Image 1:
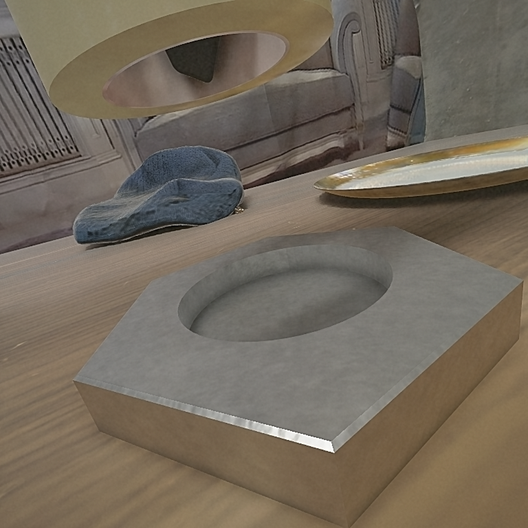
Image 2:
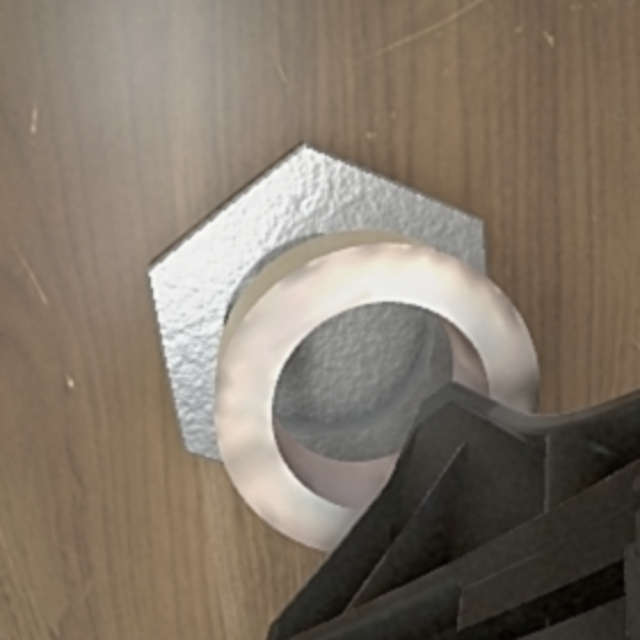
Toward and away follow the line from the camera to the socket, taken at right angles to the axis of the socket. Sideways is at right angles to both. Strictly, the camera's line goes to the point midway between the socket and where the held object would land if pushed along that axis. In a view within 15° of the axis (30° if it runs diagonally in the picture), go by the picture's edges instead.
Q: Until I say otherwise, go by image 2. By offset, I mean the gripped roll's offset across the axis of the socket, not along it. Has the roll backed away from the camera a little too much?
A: No

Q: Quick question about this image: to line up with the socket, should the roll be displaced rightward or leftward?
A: It should be displaced leftward.

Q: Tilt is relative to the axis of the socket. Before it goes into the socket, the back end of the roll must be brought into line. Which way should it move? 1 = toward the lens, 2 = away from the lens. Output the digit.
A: 2

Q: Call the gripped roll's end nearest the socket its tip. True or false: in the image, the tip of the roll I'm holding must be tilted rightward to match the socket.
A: True

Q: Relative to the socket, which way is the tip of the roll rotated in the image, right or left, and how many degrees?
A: Left, 2 degrees

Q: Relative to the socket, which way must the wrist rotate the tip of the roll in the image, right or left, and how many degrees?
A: Right, 2 degrees
